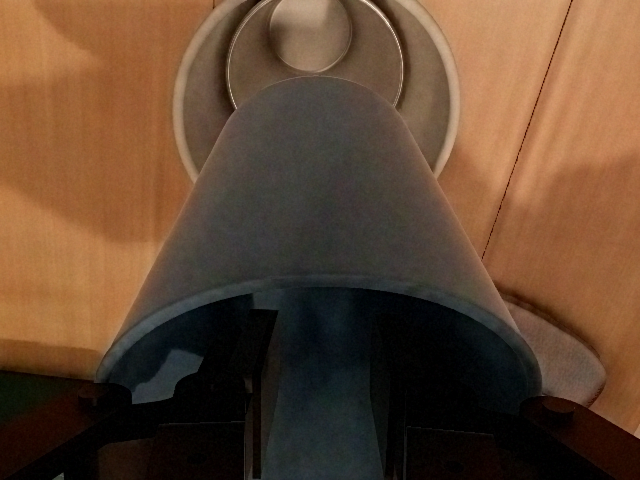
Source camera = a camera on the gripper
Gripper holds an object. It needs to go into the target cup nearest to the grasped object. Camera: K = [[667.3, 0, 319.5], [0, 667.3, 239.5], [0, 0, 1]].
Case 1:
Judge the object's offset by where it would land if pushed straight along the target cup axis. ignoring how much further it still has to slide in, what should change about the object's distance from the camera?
make it farther

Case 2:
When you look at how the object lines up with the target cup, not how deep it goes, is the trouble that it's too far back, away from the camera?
No

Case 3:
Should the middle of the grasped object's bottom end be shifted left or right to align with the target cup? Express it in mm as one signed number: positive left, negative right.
-1.2

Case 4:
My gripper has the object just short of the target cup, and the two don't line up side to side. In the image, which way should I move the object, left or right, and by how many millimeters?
Right, 1.2 mm

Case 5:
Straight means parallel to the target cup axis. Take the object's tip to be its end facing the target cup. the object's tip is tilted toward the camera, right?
yes

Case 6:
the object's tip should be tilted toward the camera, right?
no

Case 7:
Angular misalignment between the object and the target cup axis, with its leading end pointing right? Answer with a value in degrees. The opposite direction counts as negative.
2

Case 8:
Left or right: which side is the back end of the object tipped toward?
Left

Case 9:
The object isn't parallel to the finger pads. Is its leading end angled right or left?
Left

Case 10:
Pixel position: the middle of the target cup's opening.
x=317, y=123

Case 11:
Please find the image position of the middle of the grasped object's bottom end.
x=315, y=153

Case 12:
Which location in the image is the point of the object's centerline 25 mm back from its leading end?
x=315, y=218

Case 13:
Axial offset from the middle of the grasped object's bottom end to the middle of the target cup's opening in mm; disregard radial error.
33.0 mm

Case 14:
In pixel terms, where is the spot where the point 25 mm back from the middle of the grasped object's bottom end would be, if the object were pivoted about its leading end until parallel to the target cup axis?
x=317, y=198

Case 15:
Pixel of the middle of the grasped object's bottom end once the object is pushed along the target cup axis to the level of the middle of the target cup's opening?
x=312, y=109
